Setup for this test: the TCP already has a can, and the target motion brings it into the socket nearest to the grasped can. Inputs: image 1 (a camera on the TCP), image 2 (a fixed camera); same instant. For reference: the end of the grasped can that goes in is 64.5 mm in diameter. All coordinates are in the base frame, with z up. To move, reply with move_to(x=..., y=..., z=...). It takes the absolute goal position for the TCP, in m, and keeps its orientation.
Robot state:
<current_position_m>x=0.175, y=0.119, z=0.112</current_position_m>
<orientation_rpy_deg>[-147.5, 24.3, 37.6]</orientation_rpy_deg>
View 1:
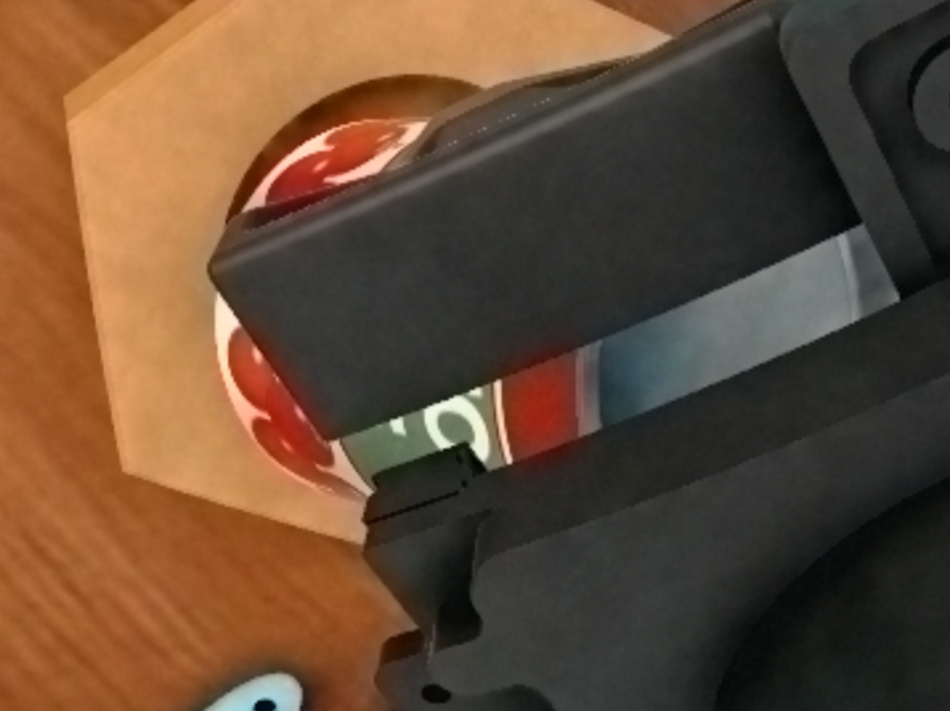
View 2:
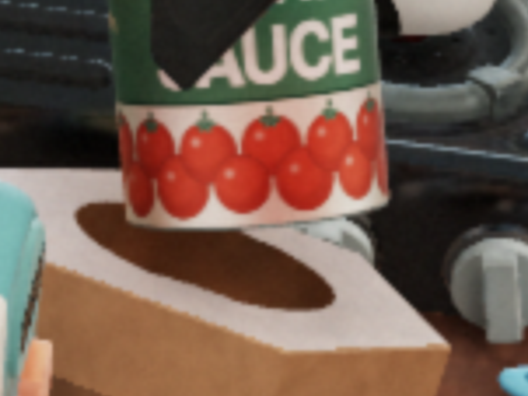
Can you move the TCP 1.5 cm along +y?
move_to(x=0.175, y=0.134, z=0.112)
